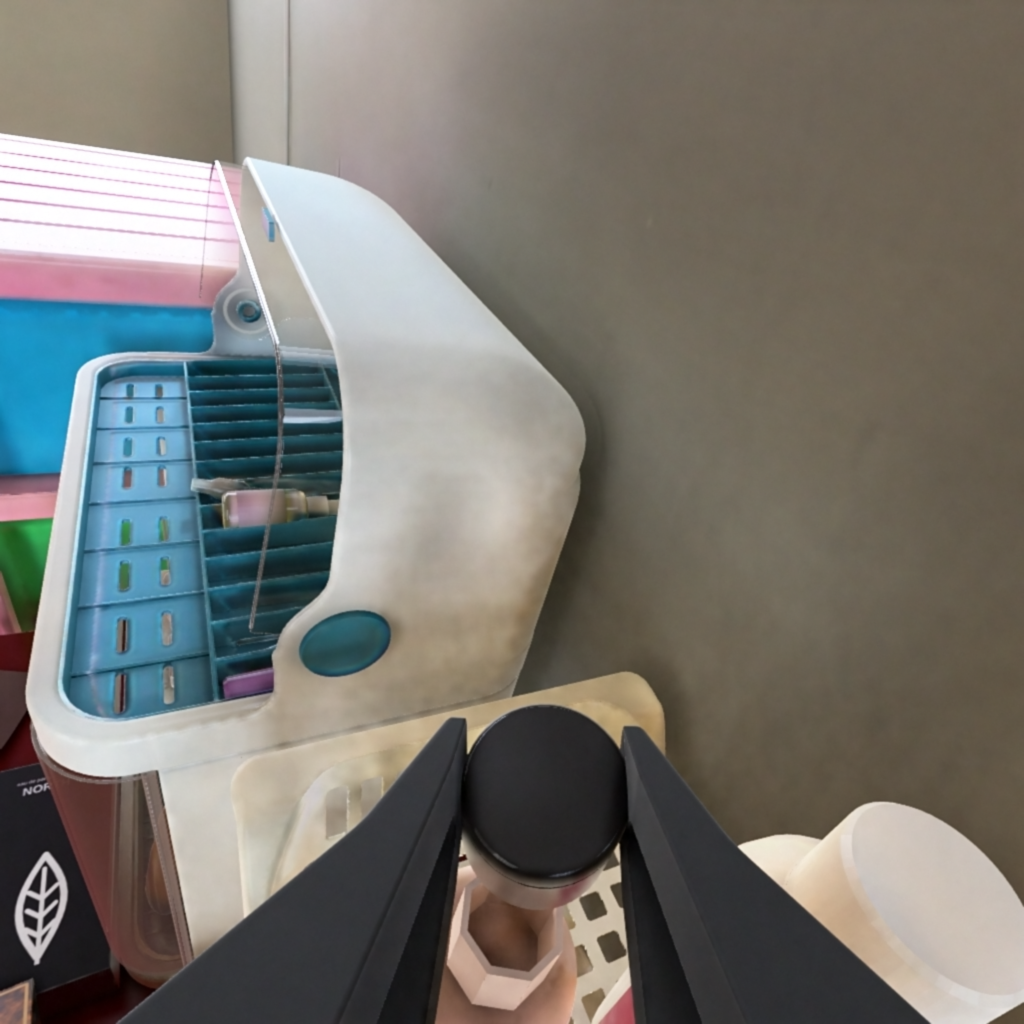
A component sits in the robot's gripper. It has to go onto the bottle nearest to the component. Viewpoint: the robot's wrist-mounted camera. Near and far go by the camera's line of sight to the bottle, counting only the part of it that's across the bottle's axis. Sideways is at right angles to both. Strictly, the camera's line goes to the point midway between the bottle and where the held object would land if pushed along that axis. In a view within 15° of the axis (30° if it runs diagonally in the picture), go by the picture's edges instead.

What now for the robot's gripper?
Swing the component's upper end 5° right and 17° away from the camera, pivoting on its lower end. Move the component 3.5 mm right and 2.5 mm toward the camera. Then push it straight on.
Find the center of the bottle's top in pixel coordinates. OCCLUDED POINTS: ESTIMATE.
[513, 917]
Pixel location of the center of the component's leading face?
[536, 822]
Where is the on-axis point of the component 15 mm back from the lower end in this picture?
[539, 793]
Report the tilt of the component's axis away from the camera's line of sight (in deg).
16°
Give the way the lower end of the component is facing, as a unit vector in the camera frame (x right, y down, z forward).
[0.01, 0.66, 0.75]
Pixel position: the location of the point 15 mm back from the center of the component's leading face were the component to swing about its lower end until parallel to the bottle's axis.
[558, 775]
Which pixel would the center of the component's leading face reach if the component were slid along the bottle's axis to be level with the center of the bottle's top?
[503, 895]
